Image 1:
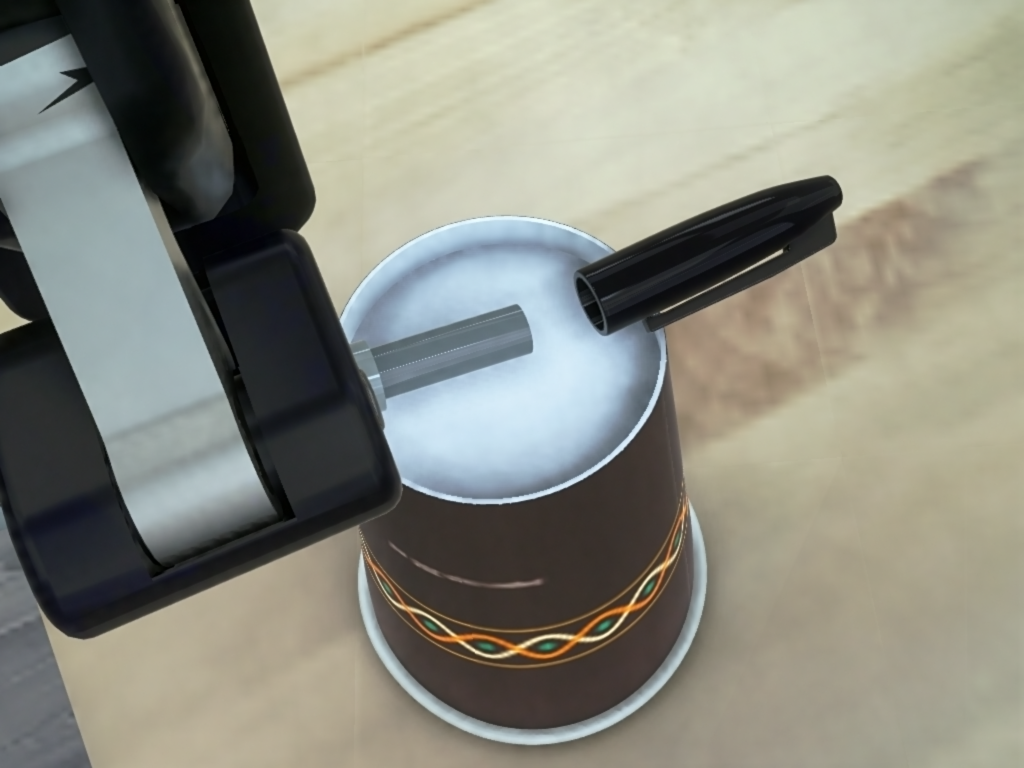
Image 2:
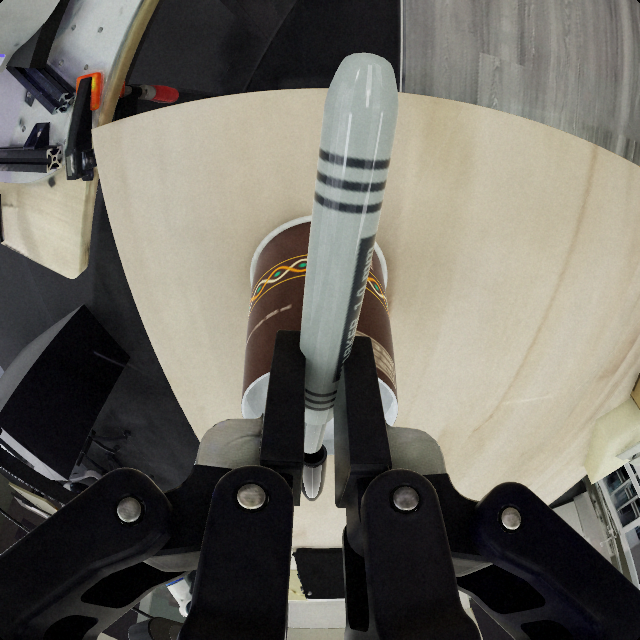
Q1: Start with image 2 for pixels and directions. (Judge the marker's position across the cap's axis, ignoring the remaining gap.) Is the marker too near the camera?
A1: Yes

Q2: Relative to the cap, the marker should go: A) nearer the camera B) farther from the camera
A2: B

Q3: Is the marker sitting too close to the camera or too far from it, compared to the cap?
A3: Too close

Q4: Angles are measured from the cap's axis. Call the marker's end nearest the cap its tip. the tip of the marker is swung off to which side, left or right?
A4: left

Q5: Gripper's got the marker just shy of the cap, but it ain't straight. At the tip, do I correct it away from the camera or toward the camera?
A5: Toward

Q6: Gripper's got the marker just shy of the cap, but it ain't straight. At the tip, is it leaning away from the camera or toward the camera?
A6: Away

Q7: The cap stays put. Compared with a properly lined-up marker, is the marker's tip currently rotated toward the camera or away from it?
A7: The tip is rotated 7° away from the camera.

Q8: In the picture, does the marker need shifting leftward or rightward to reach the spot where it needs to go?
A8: It needs shifting rightward.

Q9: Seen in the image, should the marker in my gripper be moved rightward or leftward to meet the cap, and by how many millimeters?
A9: Rightward, 0.7 mm

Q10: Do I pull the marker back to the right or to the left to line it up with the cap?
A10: right
